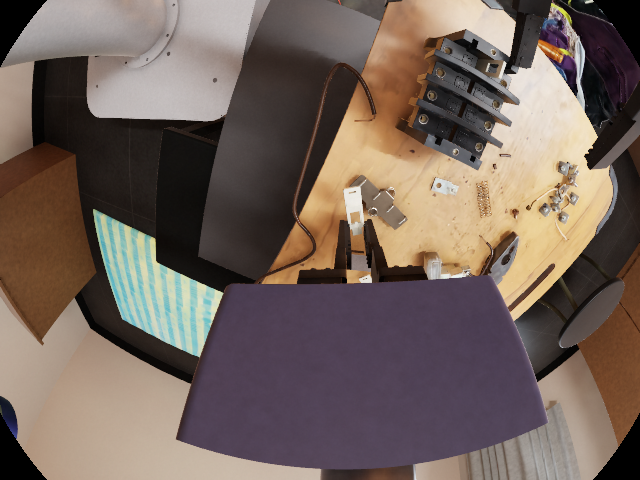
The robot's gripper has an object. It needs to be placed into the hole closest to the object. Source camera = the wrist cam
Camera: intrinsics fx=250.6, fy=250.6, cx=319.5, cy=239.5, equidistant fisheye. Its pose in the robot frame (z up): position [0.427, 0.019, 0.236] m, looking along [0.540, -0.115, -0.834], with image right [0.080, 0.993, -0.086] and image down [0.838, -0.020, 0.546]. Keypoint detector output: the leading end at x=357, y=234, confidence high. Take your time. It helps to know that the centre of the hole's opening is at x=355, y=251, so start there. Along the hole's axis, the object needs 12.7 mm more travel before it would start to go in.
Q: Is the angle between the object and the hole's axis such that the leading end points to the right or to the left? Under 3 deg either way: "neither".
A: right
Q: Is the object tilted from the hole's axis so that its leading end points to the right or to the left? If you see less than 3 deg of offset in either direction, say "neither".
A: right
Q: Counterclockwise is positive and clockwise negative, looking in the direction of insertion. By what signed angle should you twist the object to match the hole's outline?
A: -11°
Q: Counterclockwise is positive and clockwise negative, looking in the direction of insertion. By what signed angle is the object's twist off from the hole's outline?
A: +11°
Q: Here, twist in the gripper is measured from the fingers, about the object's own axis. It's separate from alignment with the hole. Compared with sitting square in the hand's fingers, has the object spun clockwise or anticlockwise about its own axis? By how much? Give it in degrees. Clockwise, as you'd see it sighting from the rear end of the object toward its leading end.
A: anticlockwise, 10 deg
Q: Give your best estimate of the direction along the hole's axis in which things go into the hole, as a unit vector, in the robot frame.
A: [0.99, -0.14, 0.00]
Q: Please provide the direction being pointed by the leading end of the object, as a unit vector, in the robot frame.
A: [1.00, 0.10, -0.02]
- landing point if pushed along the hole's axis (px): x=354, y=247
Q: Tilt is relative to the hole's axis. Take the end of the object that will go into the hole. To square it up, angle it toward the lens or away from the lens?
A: Toward the lens
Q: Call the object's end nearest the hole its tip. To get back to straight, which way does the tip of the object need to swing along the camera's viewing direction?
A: Toward the camera
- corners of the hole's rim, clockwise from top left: x=347, y=249, x=363, y=251, x=364, y=253, x=347, y=251
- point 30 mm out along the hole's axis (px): x=361, y=218
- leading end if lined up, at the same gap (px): x=358, y=238
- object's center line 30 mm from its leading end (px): x=352, y=199
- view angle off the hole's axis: 55 deg
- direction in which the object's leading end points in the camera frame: [0.18, 0.82, 0.54]
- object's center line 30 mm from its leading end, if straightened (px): x=362, y=198
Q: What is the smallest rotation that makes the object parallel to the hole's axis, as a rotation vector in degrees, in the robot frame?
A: [0, -1, -14]
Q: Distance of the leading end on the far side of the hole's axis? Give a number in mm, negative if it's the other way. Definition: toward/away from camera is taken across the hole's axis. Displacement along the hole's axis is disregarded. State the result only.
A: 5.4
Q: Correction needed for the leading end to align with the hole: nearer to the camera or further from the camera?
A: nearer
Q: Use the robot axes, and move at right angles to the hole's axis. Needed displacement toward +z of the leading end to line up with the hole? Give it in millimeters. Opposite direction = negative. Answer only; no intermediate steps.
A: 5.5
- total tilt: 14 deg
